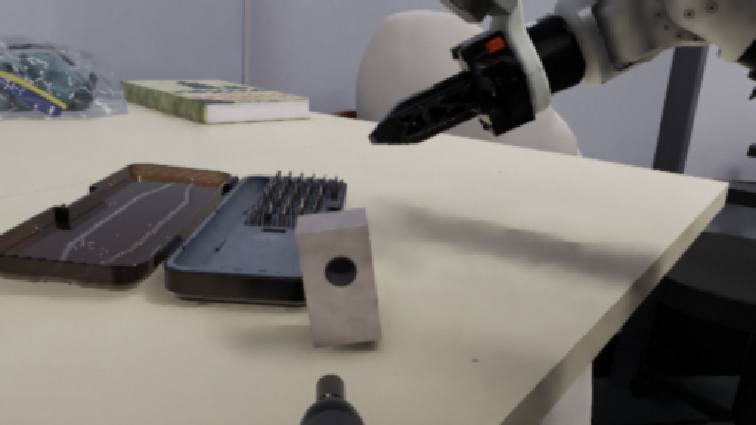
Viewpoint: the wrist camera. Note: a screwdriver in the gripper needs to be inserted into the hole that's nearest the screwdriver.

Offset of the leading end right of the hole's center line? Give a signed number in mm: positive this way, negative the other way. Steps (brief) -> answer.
Leading end at (330,386), hole at (340,271)
Gap along the axis ≈ 101.8 mm
Pushed straight in, it lands at (332,253)
Its miss has a component of 8.5 px left
Scale that way ≈ 2.42 px/mm
Offset = 8.5 / 2.42 = 3.5 mm
Answer: -3.5
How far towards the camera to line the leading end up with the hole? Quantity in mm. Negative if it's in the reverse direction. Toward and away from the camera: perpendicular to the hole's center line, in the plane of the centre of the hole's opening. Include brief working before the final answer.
Leading end at (330,386), hole at (340,271)
Gap along the axis ≈ 101.8 mm
Pushed straight in, it lands at (332,253)
Its miss has a component of 18.7 px towards the camera
Scale that way ≈ 2.27 px/mm
Offset = 18.7 / 2.27 = 8.2 mm
Answer: -8.2
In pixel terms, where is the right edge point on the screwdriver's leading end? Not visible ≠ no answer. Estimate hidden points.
(345,386)
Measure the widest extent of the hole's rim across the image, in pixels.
32 px
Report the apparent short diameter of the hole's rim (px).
30 px
